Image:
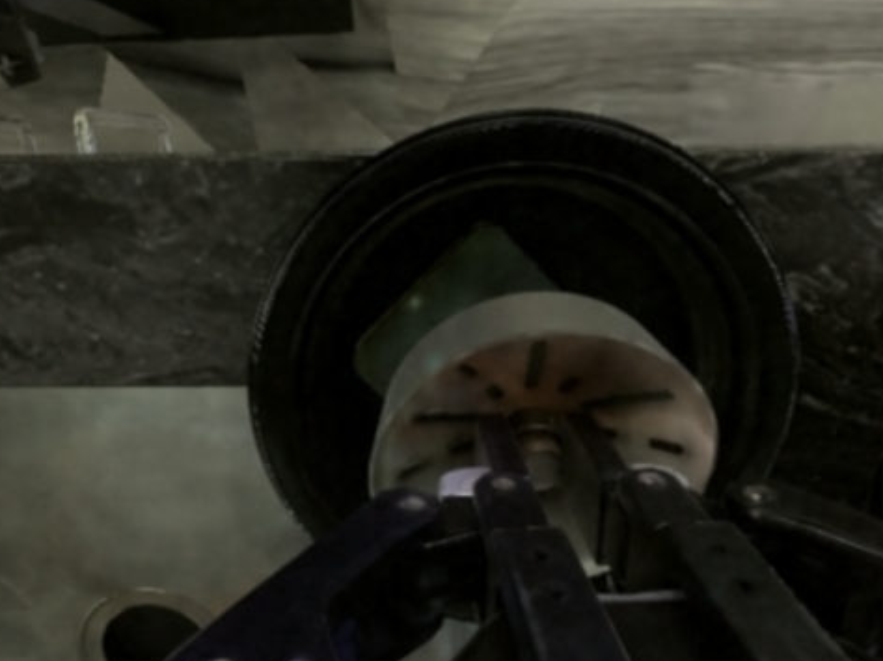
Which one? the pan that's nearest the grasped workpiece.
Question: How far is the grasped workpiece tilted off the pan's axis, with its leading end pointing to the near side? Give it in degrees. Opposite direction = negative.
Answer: 16.0
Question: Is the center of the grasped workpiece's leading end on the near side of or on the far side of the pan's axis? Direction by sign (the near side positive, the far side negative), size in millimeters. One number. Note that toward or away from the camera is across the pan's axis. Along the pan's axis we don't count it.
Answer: 9.5
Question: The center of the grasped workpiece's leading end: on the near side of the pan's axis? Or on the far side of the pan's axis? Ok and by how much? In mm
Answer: 9.5 mm to the near side
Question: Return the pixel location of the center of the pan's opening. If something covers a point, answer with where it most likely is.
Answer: (519, 411)
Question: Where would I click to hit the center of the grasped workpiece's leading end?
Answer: (526, 420)
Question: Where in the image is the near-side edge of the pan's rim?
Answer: (443, 176)
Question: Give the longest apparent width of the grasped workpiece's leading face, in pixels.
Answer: 292
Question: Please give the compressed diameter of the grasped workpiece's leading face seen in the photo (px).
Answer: 223
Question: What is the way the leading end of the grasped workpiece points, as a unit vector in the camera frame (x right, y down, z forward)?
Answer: [-0.03, -0.60, 0.80]
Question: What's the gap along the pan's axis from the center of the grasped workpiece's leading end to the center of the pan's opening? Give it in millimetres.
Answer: 30.1 mm
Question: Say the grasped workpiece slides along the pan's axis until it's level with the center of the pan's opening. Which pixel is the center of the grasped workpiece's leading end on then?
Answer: (514, 384)
